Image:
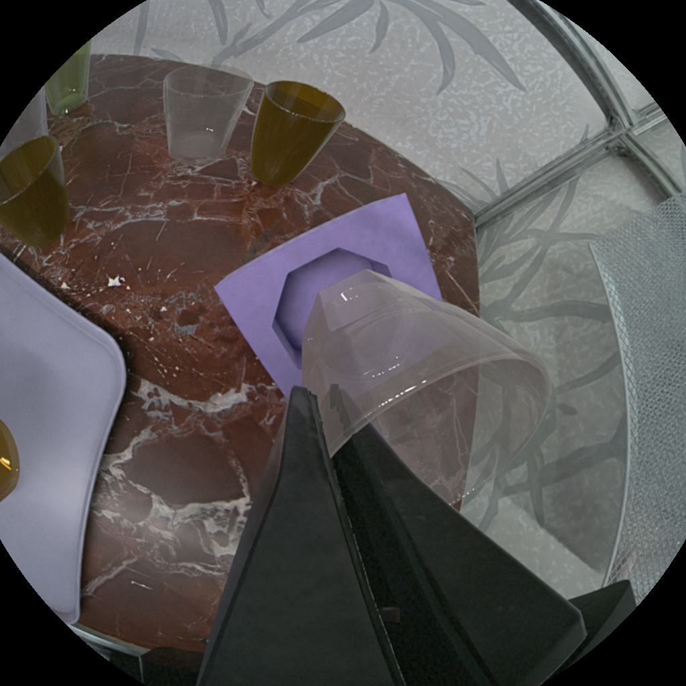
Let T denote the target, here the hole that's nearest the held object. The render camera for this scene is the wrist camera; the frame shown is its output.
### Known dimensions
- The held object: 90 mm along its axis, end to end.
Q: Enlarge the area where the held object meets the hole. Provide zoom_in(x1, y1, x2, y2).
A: zoom_in(220, 190, 550, 520)
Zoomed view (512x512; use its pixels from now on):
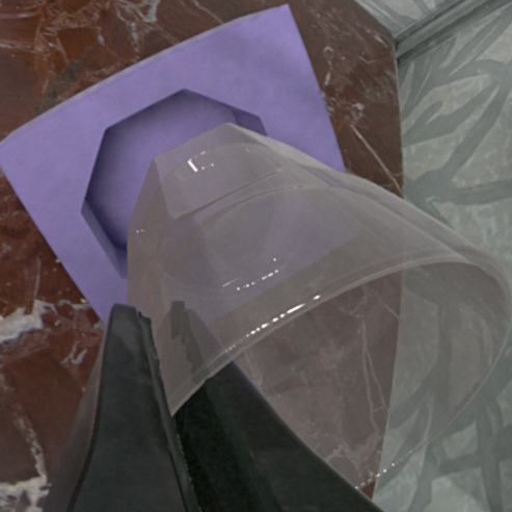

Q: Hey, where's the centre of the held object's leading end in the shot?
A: [222, 213]

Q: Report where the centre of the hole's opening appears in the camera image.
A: [189, 198]

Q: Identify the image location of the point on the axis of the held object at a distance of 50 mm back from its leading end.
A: [278, 305]

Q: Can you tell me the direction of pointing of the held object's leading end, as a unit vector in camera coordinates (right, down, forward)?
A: [-0.23, -0.51, 0.83]

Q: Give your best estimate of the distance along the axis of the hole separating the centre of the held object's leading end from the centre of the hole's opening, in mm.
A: 5.3 mm

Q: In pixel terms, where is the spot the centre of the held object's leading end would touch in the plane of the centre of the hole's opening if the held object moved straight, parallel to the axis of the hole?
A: [217, 208]

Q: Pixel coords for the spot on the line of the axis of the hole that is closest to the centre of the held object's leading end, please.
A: [193, 202]

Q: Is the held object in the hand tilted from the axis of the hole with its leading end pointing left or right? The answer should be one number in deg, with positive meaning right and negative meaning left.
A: 2

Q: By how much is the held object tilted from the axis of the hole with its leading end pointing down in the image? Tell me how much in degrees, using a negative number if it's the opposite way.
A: -9

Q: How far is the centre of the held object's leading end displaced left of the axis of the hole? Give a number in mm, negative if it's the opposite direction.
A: -10.5

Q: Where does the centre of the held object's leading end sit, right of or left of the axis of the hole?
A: right

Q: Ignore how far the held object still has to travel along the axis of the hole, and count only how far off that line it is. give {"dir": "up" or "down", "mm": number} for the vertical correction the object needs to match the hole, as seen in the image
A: {"dir": "up", "mm": 4.9}

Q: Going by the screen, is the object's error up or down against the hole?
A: The error is down on the screen.

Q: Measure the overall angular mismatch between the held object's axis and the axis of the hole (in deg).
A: 9°

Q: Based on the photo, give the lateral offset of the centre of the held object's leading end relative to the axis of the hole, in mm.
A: 11.5 mm
